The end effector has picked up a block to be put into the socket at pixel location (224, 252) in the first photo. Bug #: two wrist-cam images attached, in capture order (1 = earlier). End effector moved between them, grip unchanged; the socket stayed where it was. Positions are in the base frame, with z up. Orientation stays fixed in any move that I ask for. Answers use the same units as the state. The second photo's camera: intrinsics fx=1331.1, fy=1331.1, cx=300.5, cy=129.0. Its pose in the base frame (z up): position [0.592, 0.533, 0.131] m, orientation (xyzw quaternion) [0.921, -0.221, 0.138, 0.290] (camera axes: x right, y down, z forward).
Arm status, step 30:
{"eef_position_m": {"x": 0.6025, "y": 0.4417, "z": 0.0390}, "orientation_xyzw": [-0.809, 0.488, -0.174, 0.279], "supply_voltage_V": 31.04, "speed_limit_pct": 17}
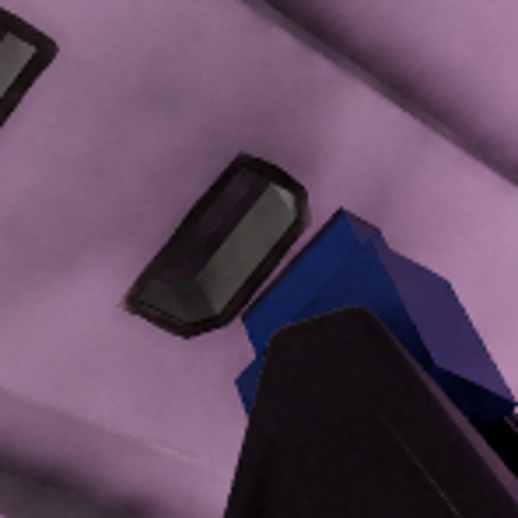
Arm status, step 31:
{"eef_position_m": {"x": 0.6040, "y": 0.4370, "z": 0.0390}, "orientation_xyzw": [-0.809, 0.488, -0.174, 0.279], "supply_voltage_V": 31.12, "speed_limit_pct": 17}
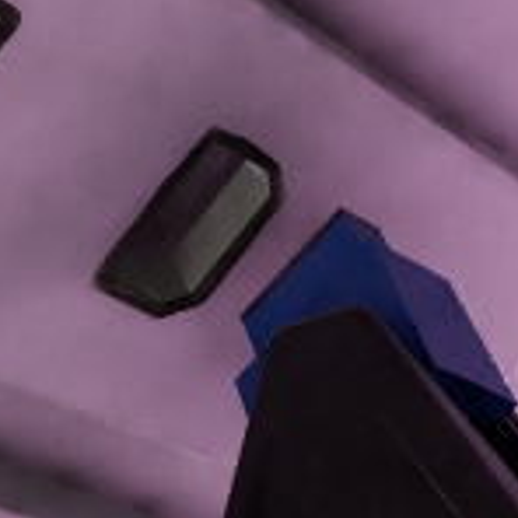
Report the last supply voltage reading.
31.12 V
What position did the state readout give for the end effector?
{"x": 0.6040, "y": 0.4370, "z": 0.0390}
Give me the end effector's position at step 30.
{"x": 0.6025, "y": 0.4417, "z": 0.0390}
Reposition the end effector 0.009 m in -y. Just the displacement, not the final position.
{"x": 0.0000, "y": -0.0090, "z": 0.0000}
